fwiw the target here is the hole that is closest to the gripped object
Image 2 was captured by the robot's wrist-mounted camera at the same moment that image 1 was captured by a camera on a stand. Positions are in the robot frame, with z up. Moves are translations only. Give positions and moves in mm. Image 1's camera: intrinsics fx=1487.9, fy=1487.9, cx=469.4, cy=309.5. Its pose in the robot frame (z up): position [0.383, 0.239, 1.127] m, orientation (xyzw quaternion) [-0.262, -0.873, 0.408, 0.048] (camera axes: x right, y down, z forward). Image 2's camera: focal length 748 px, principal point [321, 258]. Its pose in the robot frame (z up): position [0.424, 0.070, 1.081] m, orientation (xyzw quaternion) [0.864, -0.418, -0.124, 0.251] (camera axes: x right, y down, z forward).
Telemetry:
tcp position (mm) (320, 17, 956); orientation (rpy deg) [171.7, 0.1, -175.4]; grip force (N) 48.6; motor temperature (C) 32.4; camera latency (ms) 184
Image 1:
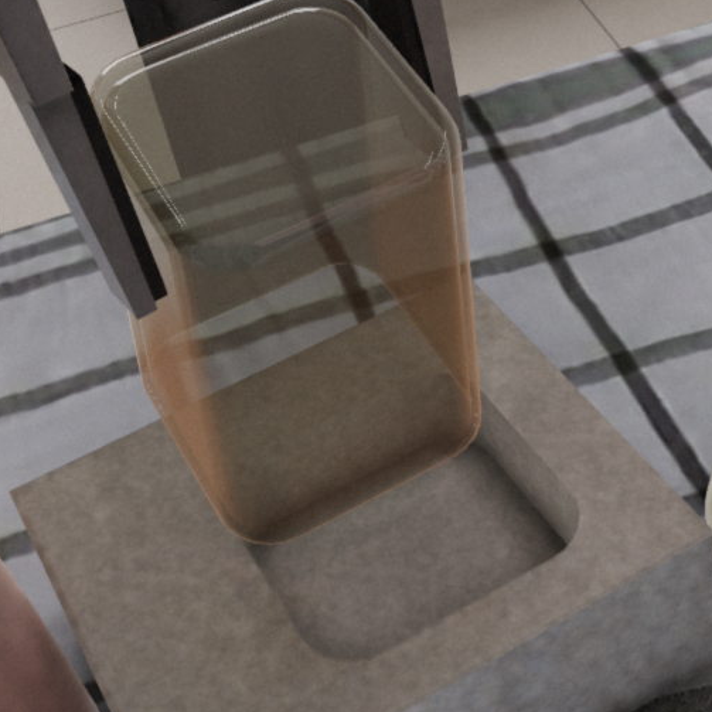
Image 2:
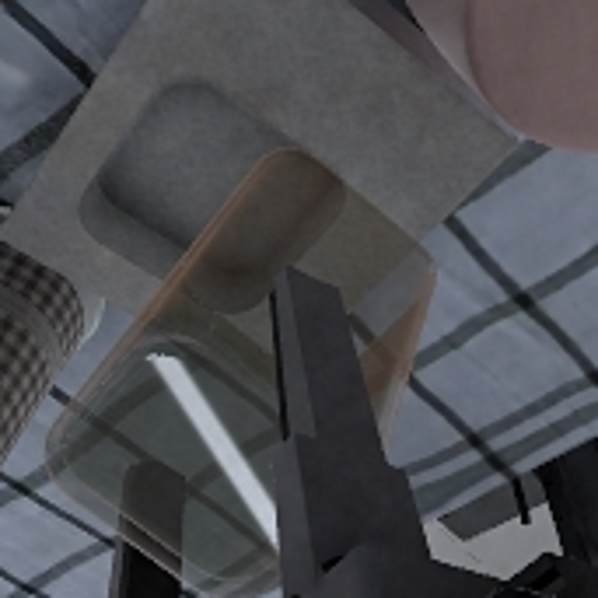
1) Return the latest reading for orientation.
[171.7, 0.1, -175.4]
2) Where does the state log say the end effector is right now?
(320, 17, 956)
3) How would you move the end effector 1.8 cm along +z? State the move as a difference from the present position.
(0, 0, 18)
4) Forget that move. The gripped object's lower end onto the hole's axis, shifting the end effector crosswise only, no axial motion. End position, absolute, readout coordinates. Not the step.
(317, 50, 956)
